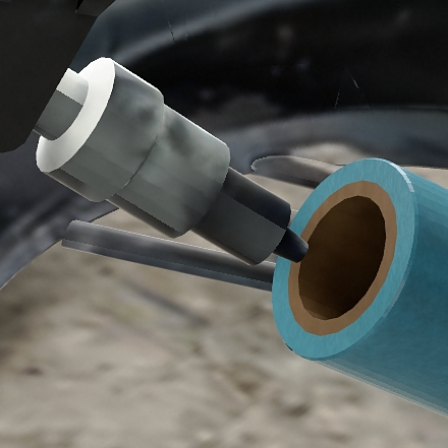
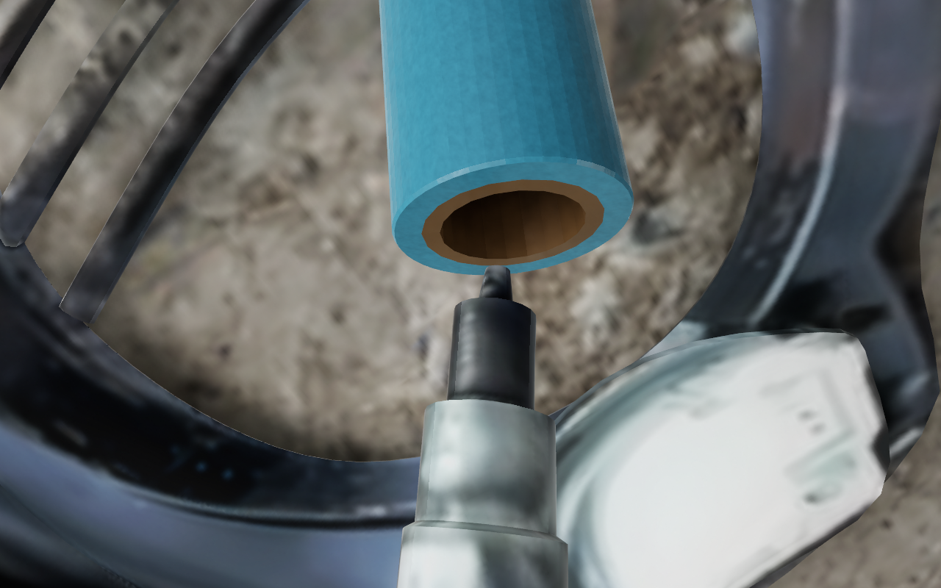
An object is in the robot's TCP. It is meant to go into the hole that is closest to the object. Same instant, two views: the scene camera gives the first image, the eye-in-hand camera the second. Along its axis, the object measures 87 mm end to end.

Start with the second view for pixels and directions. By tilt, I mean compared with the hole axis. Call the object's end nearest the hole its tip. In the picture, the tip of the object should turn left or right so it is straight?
left

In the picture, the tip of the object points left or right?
right

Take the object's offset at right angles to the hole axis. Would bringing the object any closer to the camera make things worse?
No

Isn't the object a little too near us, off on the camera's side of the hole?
No

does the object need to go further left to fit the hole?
no

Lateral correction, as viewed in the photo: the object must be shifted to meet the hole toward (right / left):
Right

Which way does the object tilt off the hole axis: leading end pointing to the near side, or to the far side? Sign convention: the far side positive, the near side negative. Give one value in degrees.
+5

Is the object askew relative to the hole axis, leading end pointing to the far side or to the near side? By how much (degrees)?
far side, 5°

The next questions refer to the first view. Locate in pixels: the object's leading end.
[301, 253]

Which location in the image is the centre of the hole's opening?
[341, 257]

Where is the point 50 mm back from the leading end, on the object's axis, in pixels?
[73, 113]

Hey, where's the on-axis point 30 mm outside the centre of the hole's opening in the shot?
[209, 198]

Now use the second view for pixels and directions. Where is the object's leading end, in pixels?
[497, 270]

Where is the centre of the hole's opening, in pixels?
[512, 228]

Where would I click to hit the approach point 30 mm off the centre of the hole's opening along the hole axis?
[538, 421]

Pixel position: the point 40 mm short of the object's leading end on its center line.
[485, 544]

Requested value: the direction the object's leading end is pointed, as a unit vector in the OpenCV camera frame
[0.06, -0.90, 0.43]

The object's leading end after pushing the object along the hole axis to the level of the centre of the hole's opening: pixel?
[493, 239]

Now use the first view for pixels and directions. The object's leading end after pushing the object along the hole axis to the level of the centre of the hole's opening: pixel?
[325, 263]

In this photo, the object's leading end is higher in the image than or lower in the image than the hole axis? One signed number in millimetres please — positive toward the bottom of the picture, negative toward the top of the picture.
+2

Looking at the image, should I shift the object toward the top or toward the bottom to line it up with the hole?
Shift it toward the top of the image.

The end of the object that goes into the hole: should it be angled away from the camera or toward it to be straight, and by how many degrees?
Away from the camera, 7°

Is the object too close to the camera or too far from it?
Too far
